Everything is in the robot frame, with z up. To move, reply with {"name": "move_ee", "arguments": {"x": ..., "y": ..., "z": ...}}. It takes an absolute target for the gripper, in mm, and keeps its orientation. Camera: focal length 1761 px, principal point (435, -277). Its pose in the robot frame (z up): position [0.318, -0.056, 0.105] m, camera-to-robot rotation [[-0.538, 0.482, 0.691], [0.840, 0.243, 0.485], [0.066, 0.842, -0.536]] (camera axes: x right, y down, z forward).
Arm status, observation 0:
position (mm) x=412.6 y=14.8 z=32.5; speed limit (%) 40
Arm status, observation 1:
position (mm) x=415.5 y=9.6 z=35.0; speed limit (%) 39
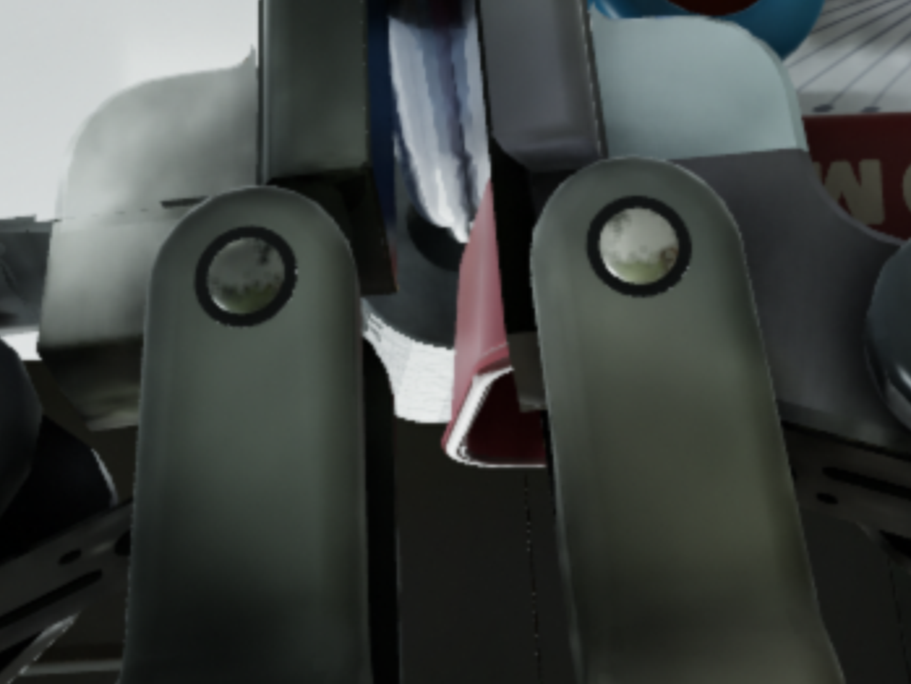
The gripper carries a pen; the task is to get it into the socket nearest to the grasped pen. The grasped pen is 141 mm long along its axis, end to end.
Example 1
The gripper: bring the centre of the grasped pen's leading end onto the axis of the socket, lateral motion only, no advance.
{"name": "move_ee", "arguments": {"x": 415.4, "y": 9.8, "z": 31.9}}
